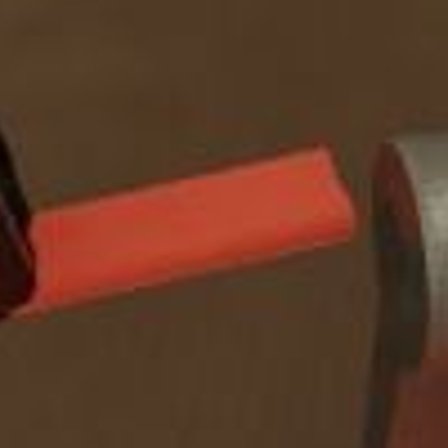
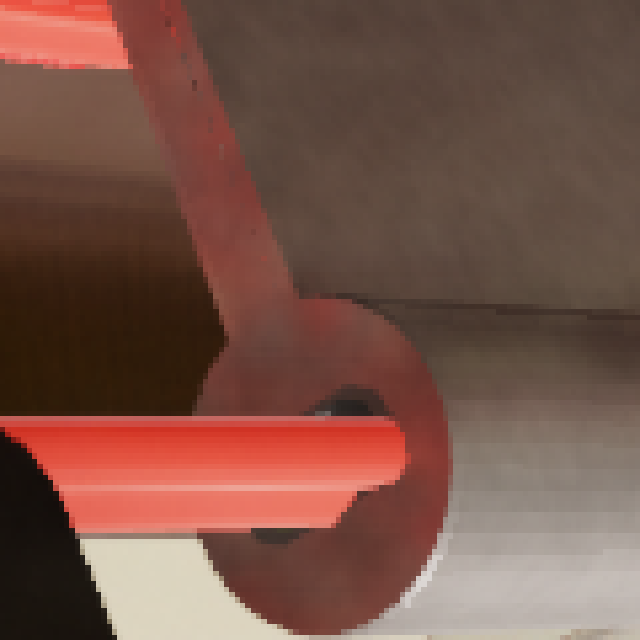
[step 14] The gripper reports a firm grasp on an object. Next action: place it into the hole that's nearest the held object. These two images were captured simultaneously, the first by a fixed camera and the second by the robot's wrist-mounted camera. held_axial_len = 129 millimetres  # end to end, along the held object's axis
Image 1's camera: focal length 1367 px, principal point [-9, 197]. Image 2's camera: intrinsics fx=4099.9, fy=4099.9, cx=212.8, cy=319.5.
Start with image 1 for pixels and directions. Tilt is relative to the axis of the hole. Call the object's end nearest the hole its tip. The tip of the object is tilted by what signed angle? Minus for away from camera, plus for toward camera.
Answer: -2°
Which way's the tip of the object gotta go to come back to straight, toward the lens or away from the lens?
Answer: Toward
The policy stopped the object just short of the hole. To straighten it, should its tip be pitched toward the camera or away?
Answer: Its tip should be pitched toward the camera.
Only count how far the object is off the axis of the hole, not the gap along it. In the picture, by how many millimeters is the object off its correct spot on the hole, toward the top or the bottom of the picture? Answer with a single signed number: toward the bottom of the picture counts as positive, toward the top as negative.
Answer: -4.3 mm
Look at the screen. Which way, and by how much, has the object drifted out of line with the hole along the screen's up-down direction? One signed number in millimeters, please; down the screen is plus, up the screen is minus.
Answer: -4.3 mm
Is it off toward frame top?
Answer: Yes
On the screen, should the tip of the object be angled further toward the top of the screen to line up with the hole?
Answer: No
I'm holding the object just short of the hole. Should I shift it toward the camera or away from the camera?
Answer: I should shift it toward the camera.
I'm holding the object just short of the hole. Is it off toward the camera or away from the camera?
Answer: It's off away from the camera.
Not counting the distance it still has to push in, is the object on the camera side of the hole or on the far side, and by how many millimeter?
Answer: On the far side, 0.7 mm.
